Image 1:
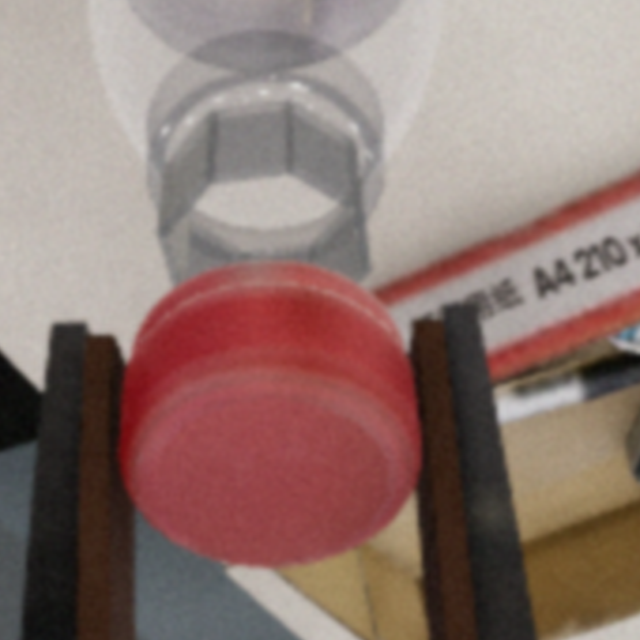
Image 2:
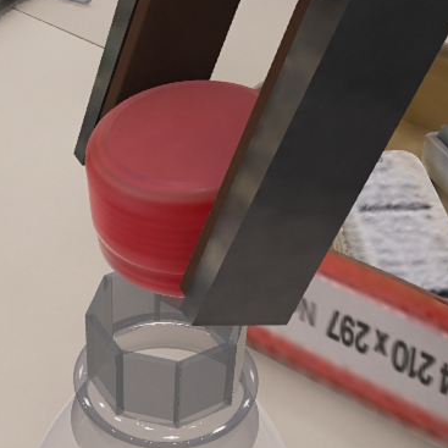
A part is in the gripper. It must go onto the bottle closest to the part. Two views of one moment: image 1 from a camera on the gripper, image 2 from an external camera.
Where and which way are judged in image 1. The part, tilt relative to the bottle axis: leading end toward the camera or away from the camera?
Away
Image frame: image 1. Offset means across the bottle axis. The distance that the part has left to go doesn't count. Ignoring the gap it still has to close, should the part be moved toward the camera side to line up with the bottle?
Yes
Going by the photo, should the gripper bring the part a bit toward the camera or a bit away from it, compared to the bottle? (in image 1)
A bit toward the camera, 5.0 mm.
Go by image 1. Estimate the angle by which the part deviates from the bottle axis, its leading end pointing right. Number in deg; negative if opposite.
0
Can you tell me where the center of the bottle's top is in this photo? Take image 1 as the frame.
[265, 253]
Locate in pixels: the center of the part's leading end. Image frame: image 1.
[268, 370]
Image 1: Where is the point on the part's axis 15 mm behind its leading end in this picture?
[270, 464]
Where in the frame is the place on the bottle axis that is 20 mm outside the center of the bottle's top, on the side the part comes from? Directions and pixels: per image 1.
[266, 373]
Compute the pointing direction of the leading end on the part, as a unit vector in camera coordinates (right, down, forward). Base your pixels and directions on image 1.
[-0.08, -0.58, 0.81]
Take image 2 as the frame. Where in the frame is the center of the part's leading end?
[200, 228]
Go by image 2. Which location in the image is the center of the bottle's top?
[168, 308]
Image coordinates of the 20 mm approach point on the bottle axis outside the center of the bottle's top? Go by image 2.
[171, 210]
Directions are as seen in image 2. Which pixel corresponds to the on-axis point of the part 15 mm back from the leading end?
[193, 148]
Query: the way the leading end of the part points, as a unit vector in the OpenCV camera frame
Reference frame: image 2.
[0.09, 0.72, 0.69]
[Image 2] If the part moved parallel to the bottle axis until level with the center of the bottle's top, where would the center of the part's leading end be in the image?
[196, 300]
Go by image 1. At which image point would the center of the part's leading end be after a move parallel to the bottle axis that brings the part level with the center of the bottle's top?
[267, 283]
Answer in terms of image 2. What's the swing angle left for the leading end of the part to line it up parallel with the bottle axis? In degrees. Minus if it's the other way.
6
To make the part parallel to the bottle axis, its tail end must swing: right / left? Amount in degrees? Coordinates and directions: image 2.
Right, 6°
